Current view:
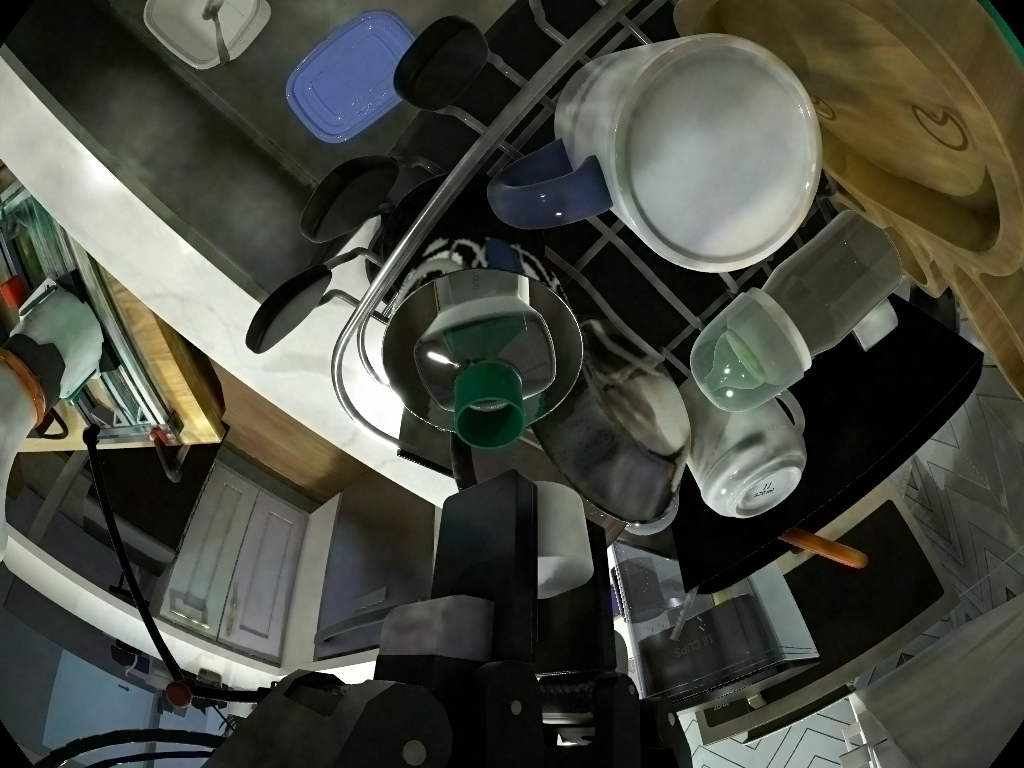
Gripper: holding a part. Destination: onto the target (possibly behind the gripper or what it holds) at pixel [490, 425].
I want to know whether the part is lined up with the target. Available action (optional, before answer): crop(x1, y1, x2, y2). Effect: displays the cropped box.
crop(380, 350, 670, 640)
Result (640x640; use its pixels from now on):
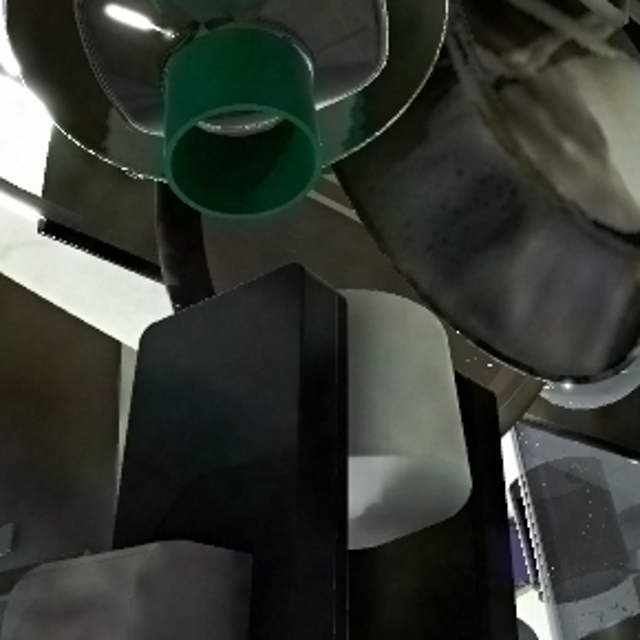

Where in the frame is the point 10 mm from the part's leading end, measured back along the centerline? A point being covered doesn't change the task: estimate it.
(345, 436)

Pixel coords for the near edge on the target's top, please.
(234, 105)

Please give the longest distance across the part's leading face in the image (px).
220

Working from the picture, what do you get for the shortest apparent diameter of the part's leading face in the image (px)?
120

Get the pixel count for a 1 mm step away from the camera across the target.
5.7

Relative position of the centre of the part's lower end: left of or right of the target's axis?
right

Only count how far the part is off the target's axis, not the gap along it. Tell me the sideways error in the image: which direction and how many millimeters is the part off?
Right, 8.3 mm

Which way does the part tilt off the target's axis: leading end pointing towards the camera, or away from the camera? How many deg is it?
0°

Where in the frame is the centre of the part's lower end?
(338, 355)

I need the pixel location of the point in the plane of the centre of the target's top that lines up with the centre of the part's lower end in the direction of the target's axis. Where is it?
(310, 166)

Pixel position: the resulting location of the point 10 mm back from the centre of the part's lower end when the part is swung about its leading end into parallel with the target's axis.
(350, 436)

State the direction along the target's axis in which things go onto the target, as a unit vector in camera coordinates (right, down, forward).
[-0.09, -0.63, 0.77]

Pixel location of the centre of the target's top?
(243, 165)

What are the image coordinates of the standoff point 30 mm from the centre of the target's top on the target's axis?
(259, 365)

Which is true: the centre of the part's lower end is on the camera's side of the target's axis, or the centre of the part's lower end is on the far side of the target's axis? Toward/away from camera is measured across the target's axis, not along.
far side

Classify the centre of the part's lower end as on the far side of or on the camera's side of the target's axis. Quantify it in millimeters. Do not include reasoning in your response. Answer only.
1.5 mm to the far side

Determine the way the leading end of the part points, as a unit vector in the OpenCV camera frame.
[-0.04, -0.63, 0.78]
